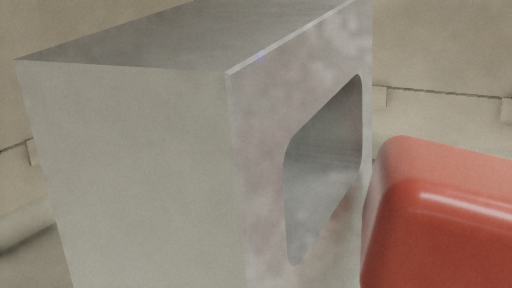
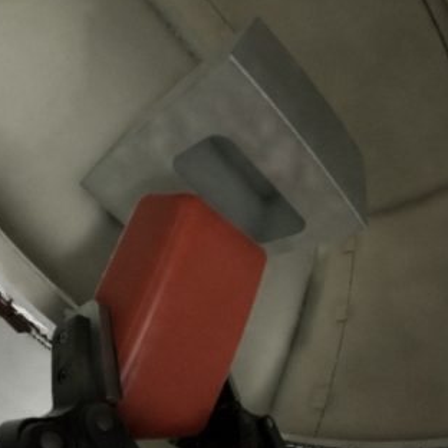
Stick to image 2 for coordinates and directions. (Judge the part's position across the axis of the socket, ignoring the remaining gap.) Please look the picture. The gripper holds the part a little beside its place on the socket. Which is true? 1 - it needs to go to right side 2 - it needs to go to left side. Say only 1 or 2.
1
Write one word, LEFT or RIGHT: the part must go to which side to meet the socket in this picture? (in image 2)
RIGHT
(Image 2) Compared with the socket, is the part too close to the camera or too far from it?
Too far
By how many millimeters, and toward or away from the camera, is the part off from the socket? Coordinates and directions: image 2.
8.5 mm away from the camera.
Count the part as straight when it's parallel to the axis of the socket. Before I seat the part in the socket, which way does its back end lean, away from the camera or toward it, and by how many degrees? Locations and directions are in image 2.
Away from the camera, by 18 degrees.
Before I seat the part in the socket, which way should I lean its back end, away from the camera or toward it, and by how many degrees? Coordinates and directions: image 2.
Toward the camera, by 18 degrees.
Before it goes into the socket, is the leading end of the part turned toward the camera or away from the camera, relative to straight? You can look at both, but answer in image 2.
toward
